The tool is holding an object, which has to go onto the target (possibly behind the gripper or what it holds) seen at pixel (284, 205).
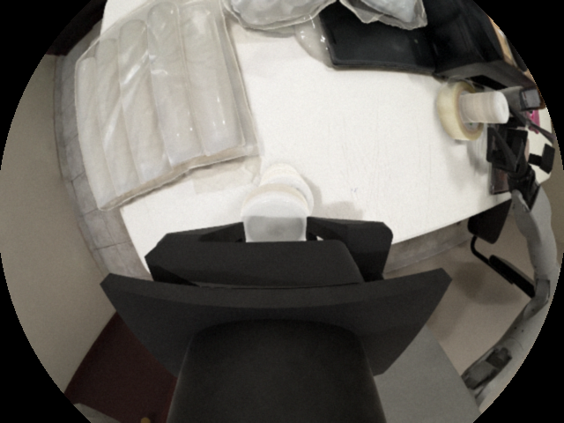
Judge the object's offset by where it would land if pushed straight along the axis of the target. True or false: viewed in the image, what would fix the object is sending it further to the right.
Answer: True
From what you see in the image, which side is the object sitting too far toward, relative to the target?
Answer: The left
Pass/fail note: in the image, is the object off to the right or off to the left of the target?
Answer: Off to the left
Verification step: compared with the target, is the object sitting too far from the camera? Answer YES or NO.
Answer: YES
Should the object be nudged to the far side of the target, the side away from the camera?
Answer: No
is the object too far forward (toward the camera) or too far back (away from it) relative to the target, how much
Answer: too far back, 1 mm
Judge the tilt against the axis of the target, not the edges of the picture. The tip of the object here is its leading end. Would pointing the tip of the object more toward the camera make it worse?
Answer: Yes
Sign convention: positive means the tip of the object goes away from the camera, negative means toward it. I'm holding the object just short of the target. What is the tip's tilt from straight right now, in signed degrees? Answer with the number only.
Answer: -15
